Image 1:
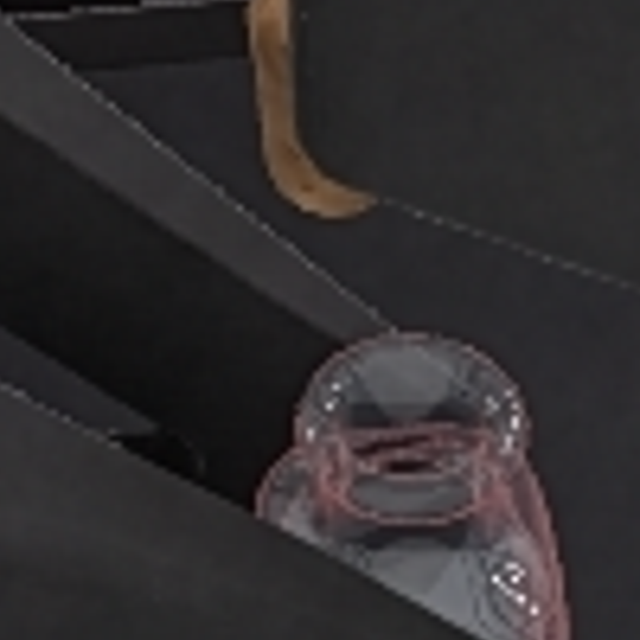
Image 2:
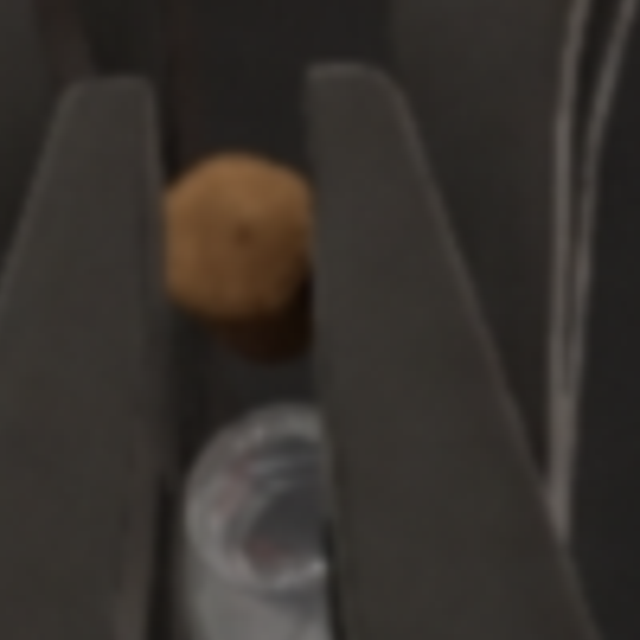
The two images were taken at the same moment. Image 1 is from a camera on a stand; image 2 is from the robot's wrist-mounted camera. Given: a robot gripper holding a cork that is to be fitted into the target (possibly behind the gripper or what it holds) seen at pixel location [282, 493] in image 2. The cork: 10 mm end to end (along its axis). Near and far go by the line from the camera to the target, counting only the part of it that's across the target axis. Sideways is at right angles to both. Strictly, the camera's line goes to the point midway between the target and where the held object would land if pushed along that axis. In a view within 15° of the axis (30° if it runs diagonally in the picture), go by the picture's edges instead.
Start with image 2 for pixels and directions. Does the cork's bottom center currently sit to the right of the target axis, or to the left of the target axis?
right
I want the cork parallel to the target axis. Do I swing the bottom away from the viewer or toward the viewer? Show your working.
If it were straight, the cork would be seen about 31° from end-on
It's seen about 24° from end-on
Its back end leans 31 - 24 = 7° toward the viewer, so its bottom points away from the viewer
=> toward
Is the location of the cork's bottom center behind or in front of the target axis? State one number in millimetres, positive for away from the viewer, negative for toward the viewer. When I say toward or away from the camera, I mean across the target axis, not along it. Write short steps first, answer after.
Image 2: bottom at [277, 315], target at [282, 493]
Image 1: bottom at [329, 179], target at [412, 413]
Let g be the gap along the axis, d the offset away from image 2's camera, and s the offset to the right in image 2
s ≈ 3.4 mm
In image 2 it looks 7.5 mm out along the axis: 0.46 g + 0.89 d - 0.02 s = 7.5
In image 1 it looks 9.9 mm out along the axis: 0.66 g - 0.35 d + 0.66 s = 9.9
Solving: g = 12.6 mm, d = 2.0 mm
=> +2.0
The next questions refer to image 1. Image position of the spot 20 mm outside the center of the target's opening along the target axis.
[406, 81]
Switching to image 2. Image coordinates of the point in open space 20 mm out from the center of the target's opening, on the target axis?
[188, 303]
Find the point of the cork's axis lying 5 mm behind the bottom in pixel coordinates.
[254, 276]
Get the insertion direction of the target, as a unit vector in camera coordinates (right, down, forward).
[0.23, 0.45, 0.86]
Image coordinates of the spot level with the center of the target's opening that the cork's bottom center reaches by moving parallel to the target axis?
[328, 433]
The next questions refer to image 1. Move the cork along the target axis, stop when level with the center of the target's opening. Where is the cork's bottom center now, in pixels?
[338, 380]
